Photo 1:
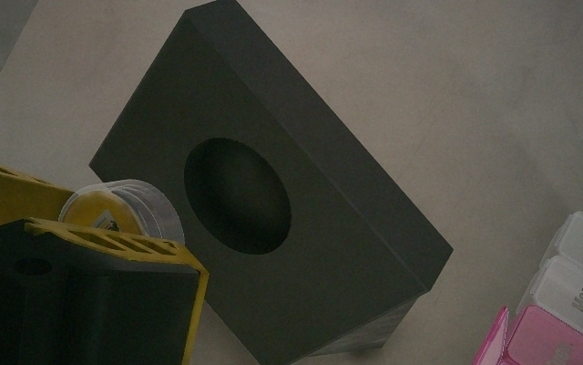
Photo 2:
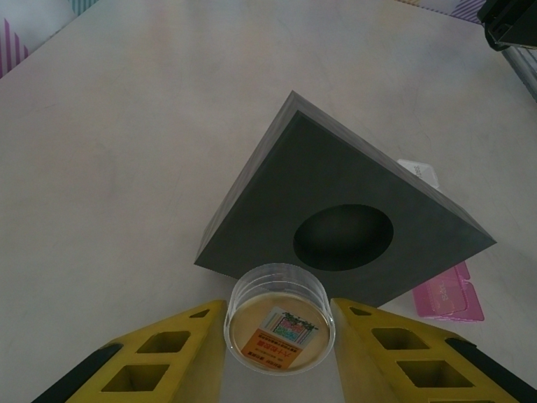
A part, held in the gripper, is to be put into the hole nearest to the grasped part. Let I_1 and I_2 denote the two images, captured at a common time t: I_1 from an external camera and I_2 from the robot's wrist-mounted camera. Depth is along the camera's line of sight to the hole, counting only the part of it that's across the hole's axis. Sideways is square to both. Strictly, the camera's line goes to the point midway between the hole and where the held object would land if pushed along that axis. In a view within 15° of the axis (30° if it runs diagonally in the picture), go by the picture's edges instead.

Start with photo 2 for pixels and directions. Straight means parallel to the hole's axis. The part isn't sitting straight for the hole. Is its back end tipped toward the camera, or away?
Toward

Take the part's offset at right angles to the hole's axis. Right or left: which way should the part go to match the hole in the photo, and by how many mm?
Right, 28.7 mm

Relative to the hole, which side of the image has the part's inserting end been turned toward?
Left

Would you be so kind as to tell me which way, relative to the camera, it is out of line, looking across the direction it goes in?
Away from the camera

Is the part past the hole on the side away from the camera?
Yes
